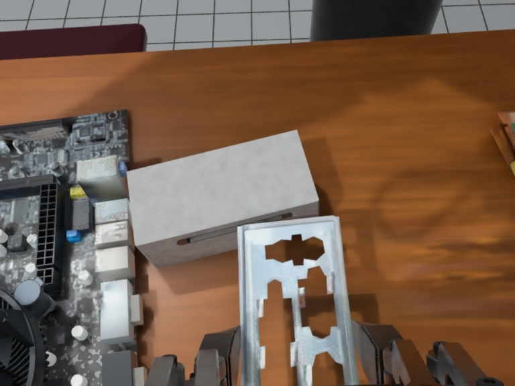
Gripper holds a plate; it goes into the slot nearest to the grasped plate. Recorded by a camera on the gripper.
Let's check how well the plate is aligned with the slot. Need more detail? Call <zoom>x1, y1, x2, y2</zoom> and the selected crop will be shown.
<zoom>150, 76, 460, 386</zoom>
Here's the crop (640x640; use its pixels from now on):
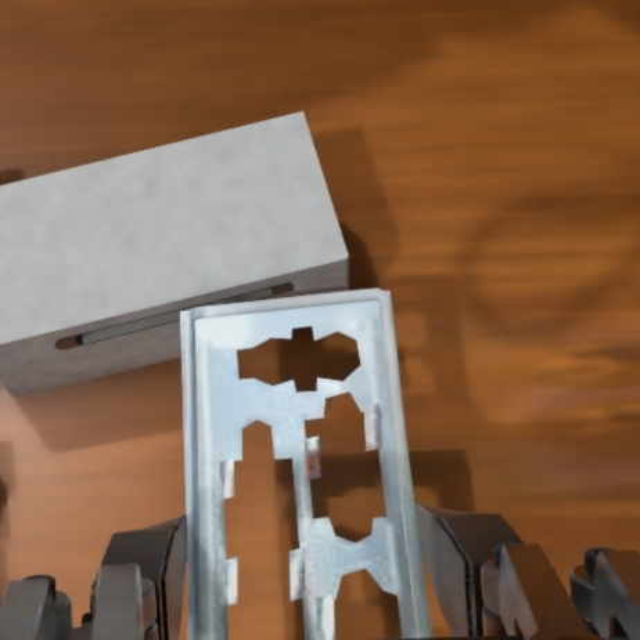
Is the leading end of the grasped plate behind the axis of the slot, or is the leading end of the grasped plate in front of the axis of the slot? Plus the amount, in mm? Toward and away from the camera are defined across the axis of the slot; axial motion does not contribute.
in front, 19.3 mm
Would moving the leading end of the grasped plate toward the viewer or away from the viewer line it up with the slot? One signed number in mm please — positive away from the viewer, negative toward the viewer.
19.3
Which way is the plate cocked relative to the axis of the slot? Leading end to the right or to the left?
right
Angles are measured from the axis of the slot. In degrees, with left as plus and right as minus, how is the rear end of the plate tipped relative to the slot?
+10°
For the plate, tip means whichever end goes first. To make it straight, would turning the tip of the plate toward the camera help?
Yes
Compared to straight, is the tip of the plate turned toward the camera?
No
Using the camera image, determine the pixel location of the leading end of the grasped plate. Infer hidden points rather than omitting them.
(283,296)
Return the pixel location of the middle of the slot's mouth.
(173,315)
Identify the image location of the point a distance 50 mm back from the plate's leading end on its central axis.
(299,504)
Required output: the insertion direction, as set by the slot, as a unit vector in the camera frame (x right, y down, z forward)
[-0.22, -0.86, 0.46]
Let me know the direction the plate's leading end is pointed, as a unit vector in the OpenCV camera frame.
[-0.04, -0.88, 0.48]
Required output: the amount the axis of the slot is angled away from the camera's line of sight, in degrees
66 degrees
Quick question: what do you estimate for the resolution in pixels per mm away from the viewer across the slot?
1.6
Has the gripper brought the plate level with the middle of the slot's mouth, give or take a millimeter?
no
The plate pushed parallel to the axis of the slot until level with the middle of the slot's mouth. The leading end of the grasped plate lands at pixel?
(273,258)
